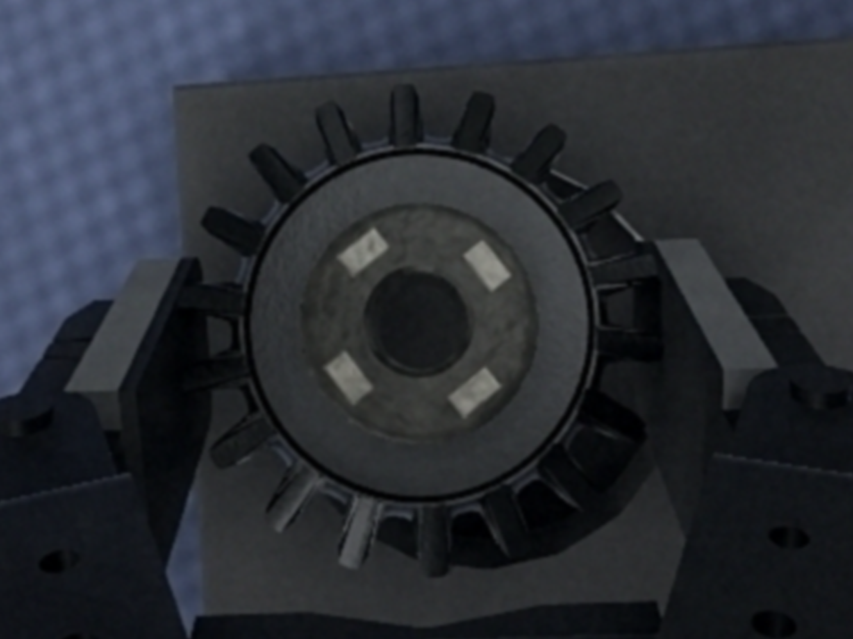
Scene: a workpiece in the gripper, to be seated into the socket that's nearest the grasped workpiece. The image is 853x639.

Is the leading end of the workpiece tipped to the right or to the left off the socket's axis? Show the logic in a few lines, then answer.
Leading end at x=420, y=327
20 mm back along its center line: x=419, y=321
If it were straight, that would be at x=408, y=350
The difference has a component of 10.1 px to the right
At about 9.43 px/mm, that's 10.1 / 9.43 = 1.1 mm
Its tail end leans asin(1.1 / 20) = 3° that way, so its leading end points to the left
Answer: Left
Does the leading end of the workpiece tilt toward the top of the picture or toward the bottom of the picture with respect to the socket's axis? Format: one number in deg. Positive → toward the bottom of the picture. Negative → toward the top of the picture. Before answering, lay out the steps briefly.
Leading end at x=420, y=327
20 mm back along its center line: x=419, y=321
If it were straight, that would be at x=408, y=350
The difference has a component of 28.6 px toward the top of the picture
At about 9.5 px/mm, that's 28.6 / 9.5 = 3.0 mm
Its tail end leans asin(3.0 / 20) = 9° that way, so its leading end points toward the bottom of the picture
Answer: 9
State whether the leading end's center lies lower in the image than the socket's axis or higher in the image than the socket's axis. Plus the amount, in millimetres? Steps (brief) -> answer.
Leading end at x=420, y=327, socket at x=474, y=360
Gap along the axis ≈ 10.4 mm
Pushed straight in, it lands at x=425, y=317
Its miss has a component of 42.1 px toward the top of the picture
Scale that way ≈ 7.79 px/mm
Offset = 42.1 / 7.79 = 5.4 mm
Answer: Higher, 5.4 mm
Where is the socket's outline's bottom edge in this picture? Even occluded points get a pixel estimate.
x=474, y=569
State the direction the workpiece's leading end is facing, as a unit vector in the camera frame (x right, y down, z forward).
[0.02, 0.18, 0.98]
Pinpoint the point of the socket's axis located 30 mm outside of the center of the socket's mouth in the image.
x=469, y=402
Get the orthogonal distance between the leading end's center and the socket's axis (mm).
8.3 mm
